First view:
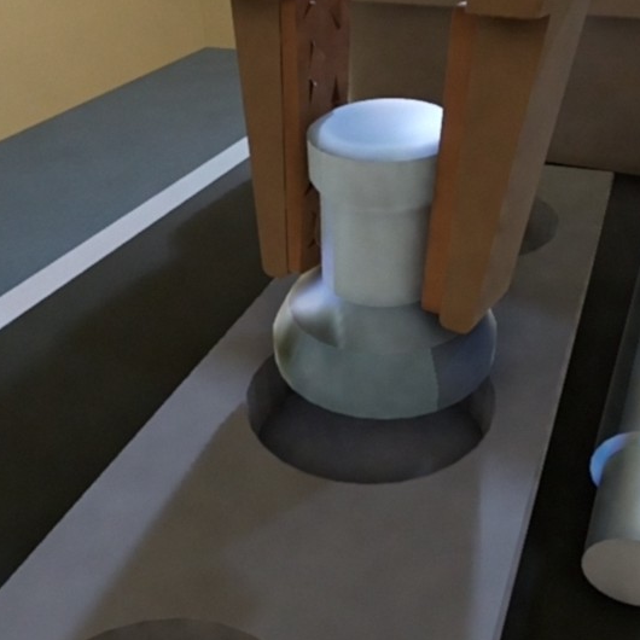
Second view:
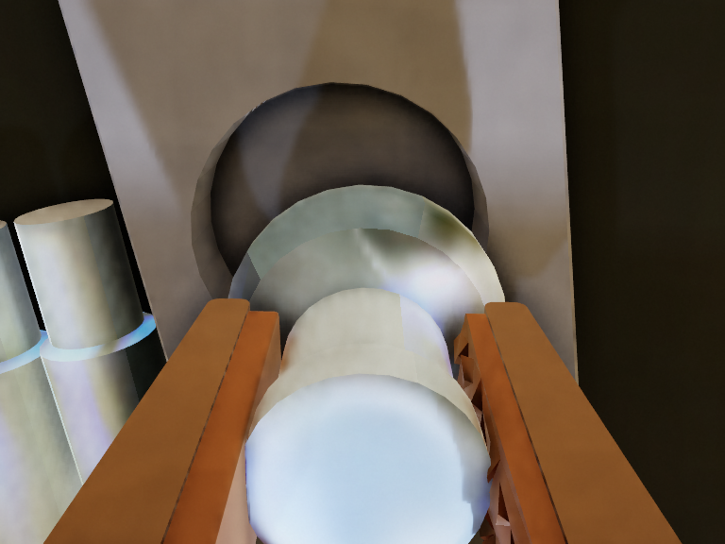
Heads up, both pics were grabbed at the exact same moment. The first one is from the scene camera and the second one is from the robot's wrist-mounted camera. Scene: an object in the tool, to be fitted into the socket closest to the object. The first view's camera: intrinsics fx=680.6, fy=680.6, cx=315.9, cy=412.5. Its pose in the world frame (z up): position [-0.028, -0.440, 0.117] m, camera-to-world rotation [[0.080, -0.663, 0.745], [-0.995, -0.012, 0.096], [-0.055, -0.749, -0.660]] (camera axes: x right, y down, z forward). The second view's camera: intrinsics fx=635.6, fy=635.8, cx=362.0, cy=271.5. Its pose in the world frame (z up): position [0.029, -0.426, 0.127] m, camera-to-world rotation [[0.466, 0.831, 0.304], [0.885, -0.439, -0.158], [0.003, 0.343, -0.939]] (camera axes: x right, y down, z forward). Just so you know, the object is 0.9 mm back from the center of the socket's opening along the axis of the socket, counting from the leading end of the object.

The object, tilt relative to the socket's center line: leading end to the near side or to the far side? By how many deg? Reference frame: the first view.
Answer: Far side, 1 degree
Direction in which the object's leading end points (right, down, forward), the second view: [0.01, -0.32, 0.95]

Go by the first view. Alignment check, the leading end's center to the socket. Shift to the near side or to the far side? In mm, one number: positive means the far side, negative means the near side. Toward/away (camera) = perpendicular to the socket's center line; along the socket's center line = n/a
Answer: -10

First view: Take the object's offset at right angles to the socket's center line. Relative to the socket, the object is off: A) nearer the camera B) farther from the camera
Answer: B
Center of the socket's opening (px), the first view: (368, 392)
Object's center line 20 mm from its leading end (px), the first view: (384, 227)
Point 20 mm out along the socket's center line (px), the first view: (368, 270)
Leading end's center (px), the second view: (365, 317)
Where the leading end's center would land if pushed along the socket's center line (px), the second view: (365, 314)
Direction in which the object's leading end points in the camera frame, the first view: [0.06, 0.73, 0.68]
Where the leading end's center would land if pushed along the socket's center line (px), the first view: (383, 349)
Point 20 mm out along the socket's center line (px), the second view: (333, 301)
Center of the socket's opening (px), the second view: (340, 237)
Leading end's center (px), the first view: (383, 345)
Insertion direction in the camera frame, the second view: [0.00, -0.34, 0.94]
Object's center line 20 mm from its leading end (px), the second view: (365, 399)

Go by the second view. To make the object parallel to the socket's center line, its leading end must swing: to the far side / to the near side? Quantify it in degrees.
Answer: Near side, 1 degree
